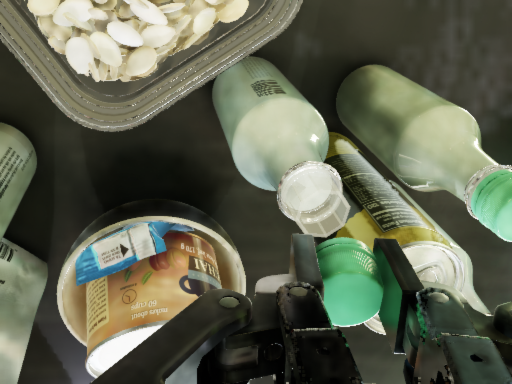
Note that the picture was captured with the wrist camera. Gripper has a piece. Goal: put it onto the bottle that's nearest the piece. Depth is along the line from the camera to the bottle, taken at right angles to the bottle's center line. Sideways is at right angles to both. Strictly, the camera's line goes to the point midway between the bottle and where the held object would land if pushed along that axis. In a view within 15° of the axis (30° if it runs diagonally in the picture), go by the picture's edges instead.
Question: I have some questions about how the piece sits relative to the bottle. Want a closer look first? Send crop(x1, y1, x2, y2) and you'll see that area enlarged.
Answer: crop(220, 150, 420, 350)
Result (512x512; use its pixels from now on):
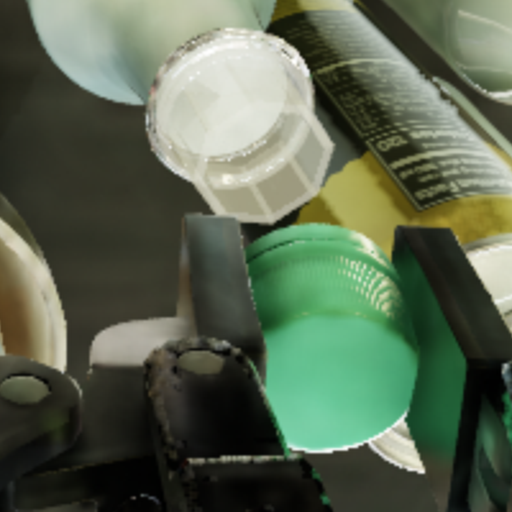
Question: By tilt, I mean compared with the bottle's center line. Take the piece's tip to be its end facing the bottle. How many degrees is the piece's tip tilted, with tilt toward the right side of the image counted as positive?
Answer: 12°
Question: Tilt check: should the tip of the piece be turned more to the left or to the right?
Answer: left
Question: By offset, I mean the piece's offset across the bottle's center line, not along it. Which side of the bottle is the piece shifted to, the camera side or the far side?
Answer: The far side, 14.9 mm.
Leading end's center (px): (308, 295)
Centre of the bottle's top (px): (263, 163)
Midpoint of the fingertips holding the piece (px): (308, 283)
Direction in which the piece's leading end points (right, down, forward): [0.02, -0.50, 0.86]
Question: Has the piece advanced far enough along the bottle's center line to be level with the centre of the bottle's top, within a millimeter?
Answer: No
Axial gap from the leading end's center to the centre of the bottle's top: 11.8 mm
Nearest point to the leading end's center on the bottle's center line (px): (290, 207)
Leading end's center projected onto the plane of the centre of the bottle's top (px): (281, 248)
